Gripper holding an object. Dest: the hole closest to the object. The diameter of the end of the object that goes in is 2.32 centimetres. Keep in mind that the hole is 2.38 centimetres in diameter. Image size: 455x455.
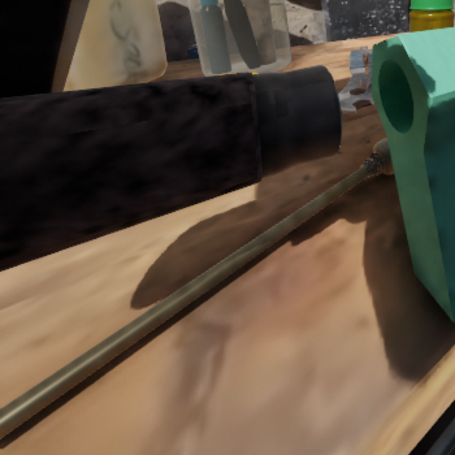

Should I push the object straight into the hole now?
No. Swing the object's back end 2 degrees toward the bottom of the picture and 4 degrees further from the camera, pivoting on its leading end. Move the object 1.4 mm toward the bottom of the picture and 6.0 mm further from the camera. Then guide it straight in.
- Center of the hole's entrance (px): (394, 95)
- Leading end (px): (329, 108)
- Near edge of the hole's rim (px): (411, 91)
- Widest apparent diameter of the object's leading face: 91 px
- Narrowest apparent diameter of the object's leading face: 24 px
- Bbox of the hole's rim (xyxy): [378, 59, 413, 133]
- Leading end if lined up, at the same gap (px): (326, 114)
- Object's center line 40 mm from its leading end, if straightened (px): (87, 172)
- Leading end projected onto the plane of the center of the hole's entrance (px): (401, 89)
